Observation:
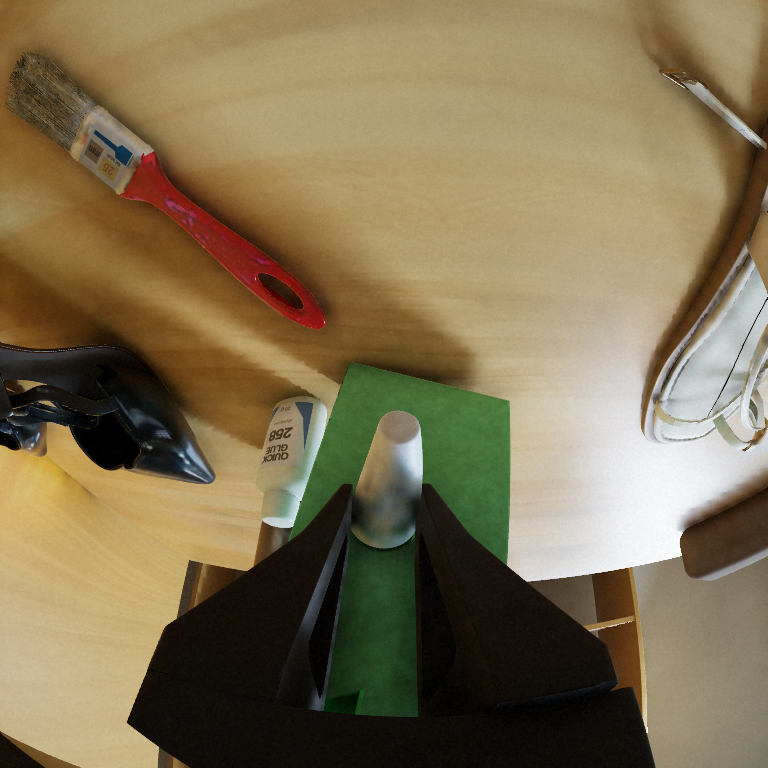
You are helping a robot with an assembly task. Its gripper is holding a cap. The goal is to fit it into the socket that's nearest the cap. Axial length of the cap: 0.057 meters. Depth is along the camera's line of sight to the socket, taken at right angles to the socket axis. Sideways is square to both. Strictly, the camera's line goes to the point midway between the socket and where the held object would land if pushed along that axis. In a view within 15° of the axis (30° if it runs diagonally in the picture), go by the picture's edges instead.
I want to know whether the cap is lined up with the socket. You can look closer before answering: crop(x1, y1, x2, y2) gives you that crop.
crop(200, 410, 440, 650)
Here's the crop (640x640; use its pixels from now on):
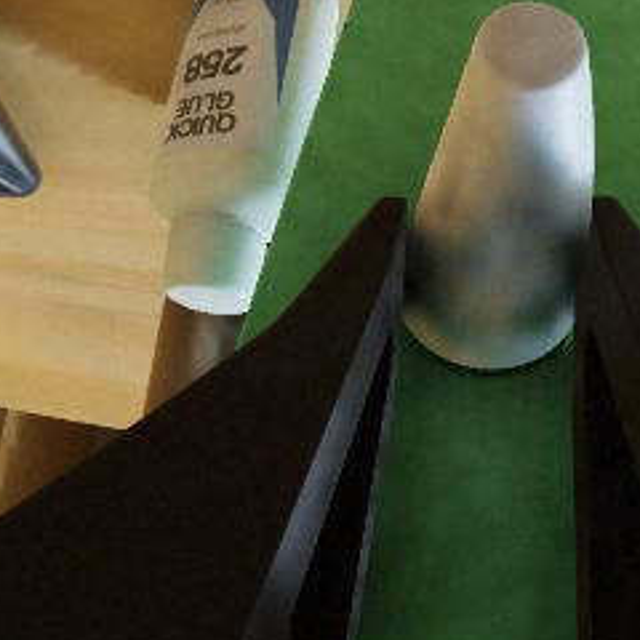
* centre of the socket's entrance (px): (485, 281)
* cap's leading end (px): (487, 289)
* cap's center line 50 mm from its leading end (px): (525, 84)
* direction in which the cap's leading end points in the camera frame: [-0.07, 0.65, 0.76]
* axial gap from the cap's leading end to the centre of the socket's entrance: 0.97 cm
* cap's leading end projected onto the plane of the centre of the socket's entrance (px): (477, 312)
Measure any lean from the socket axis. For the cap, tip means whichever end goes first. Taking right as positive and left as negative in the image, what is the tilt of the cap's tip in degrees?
4°
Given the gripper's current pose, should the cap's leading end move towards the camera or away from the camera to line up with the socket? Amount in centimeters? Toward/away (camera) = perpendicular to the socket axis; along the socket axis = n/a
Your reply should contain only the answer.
away, 0.47 cm
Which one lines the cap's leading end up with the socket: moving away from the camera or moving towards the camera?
away
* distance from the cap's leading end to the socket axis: 0.47 cm
